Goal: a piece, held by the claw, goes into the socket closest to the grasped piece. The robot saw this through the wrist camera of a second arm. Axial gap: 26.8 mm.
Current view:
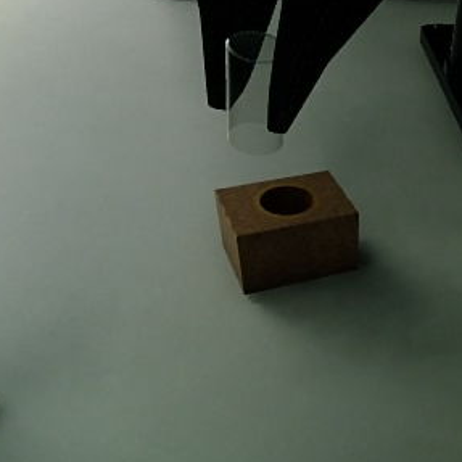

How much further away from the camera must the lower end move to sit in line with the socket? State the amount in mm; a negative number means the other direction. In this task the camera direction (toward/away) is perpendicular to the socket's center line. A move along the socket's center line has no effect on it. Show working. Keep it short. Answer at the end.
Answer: Lower end at (255, 138), socket at (286, 200)
Gap along the axis ≈ 26.8 mm
Pushed straight in, it lands at (261, 193)
Its miss has a component of 7.6 px farther from the camera
Scale that way ≈ 1.18 px/mm
Offset = 7.6 / 1.18 = 6.4 mm
Answer: -6.4
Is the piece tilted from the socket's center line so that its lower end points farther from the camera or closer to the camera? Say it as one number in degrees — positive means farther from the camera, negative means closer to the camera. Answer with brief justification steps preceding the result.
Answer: Lower end at (255, 138)
30 mm back along its center line: (256, 72)
If it were straight, that would be at (248, 67)
The difference has a component of 3.7 px closer to the camera
At about 1.03 px/mm, that's 3.7 / 1.03 = 3.6 mm
Its top leans asin(3.6 / 30) = 7° that way, so its lower end points farther from the camera
Answer: 7
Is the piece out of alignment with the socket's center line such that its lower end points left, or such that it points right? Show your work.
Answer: Lower end at (255, 138)
30 mm back along its center line: (256, 72)
If it were straight, that would be at (248, 67)
The difference has a component of 7.9 px right
At about 2.57 px/mm, that's 7.9 / 2.57 = 3.1 mm
Its top leans asin(3.1 / 30) = 6° that way, so its lower end points left
Answer: Left
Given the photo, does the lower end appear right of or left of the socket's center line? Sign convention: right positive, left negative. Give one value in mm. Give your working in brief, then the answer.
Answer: Lower end at (255, 138), socket at (286, 200)
Gap along the axis ≈ 26.8 mm
Pushed straight in, it lands at (261, 193)
Its miss has a component of 25.3 px left
Scale that way ≈ 2.2 px/mm
Offset = 25.3 / 2.2 = 11.5 mm
Answer: -11.5
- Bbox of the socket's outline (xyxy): [259, 186, 313, 215]
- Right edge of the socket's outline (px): (313, 199)
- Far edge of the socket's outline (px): (285, 186)
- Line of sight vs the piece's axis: 56°
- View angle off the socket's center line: 58°
